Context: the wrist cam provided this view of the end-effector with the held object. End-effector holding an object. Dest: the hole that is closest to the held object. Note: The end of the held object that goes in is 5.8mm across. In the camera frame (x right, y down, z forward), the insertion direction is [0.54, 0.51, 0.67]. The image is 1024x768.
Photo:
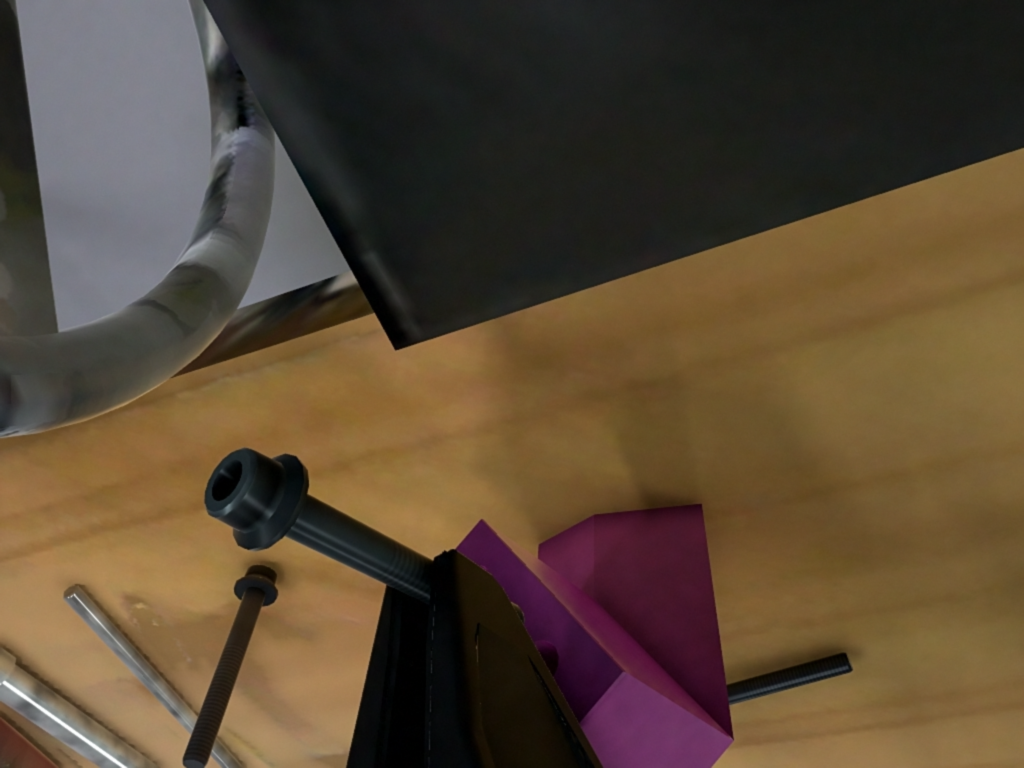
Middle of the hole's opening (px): [538, 663]
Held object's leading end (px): [511, 623]
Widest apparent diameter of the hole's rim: 48 px
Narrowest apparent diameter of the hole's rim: 37 px
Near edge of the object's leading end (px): [524, 630]
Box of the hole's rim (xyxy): [519, 640, 558, 686]
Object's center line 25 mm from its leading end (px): [406, 570]
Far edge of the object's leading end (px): [499, 616]
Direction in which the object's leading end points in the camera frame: [0.58, 0.48, 0.65]
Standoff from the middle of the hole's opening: 11 mm
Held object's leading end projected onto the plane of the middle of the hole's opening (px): [546, 643]
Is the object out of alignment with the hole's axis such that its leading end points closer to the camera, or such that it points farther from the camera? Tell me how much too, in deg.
1.8° closer
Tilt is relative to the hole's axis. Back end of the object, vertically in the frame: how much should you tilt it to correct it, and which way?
2.5°, up
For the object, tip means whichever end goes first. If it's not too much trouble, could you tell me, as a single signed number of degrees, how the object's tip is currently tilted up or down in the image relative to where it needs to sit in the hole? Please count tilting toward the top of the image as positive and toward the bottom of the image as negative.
+2.5°
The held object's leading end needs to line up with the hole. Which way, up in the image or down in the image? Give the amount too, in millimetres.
3 mm down
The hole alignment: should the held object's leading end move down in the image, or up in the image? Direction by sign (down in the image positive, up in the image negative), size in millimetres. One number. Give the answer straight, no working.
3
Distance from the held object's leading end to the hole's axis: 3 mm
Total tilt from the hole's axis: 3.1°
